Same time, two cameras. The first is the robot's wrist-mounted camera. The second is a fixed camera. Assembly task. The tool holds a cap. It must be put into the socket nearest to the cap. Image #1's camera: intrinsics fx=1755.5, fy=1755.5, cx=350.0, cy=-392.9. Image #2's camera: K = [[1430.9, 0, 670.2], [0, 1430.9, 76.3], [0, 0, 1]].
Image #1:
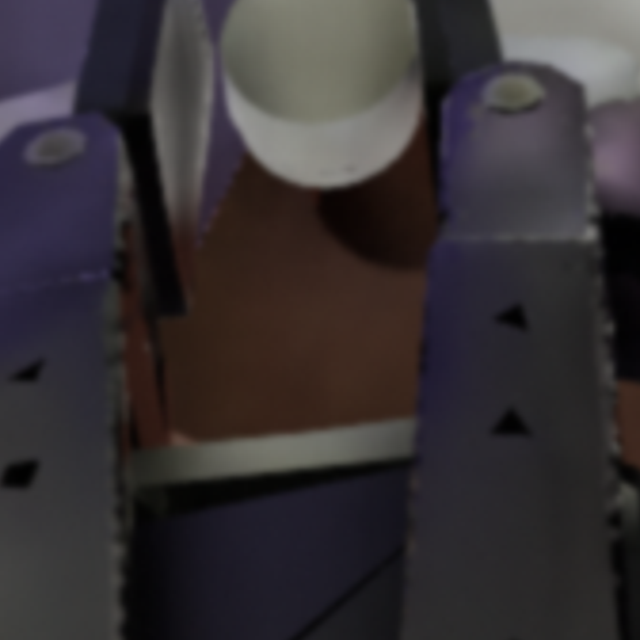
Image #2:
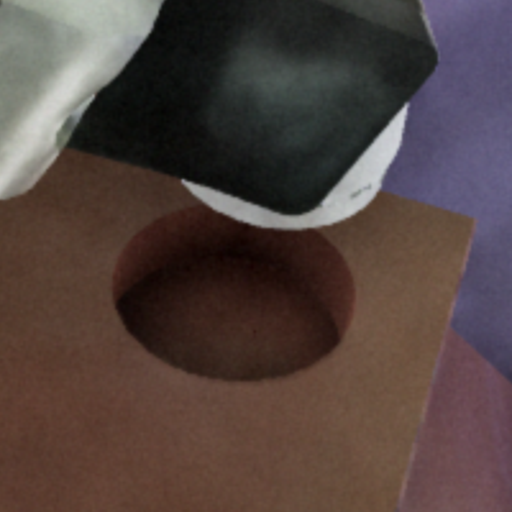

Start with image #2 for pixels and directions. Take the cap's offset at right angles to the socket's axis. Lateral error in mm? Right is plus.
1.3 mm
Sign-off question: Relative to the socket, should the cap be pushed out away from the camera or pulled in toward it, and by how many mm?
In toward the camera, 9.2 mm
